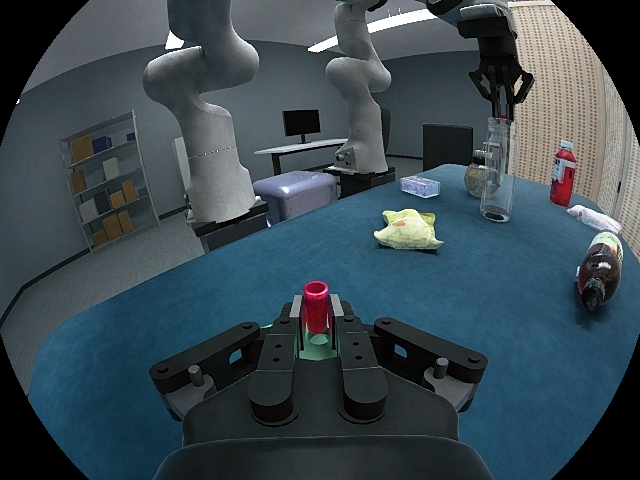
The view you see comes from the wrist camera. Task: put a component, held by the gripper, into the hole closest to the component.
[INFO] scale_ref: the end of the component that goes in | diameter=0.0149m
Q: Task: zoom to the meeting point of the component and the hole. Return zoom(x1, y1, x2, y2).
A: zoom(280, 260, 380, 360)
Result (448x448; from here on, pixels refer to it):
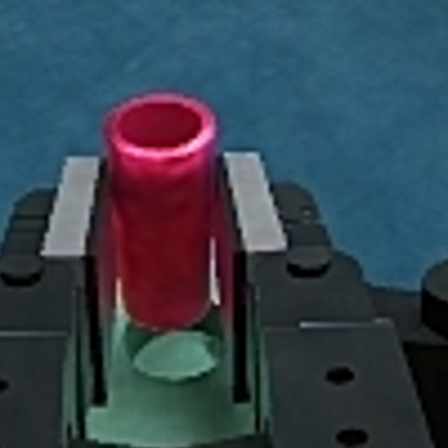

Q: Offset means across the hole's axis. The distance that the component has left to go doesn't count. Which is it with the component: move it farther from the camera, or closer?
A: Move it farther from the camera, 4.1 mm.

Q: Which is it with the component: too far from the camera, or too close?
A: Too close to the camera, 4.1 mm.

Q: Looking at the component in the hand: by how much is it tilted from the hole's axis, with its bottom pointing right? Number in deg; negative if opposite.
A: -5.1

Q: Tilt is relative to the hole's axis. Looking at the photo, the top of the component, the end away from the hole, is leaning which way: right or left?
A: right

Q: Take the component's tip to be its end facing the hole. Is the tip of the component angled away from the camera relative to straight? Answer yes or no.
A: no
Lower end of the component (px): x=166, y=302
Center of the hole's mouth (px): x=177, y=335
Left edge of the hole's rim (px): x=122, y=343
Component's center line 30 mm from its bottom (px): x=160, y=156
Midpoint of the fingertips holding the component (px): x=165, y=232
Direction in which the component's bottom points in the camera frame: [0.02, 0.92, 0.38]
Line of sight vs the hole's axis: 39.7 degrees
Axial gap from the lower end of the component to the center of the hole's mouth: 13.9 mm
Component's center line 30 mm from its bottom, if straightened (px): x=143, y=166
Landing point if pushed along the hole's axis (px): x=175, y=353
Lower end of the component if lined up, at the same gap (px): x=169, y=283
